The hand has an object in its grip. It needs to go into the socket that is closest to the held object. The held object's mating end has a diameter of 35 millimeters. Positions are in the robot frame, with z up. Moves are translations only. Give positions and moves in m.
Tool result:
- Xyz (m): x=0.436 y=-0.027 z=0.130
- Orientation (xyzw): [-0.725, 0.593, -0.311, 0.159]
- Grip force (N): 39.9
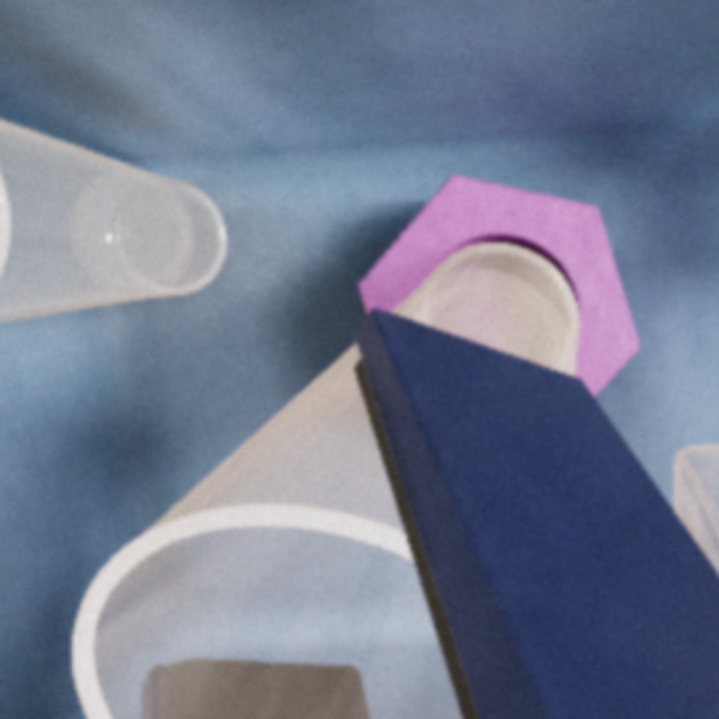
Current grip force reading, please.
39.9 N

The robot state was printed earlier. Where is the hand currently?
x=0.436 y=-0.027 z=0.130
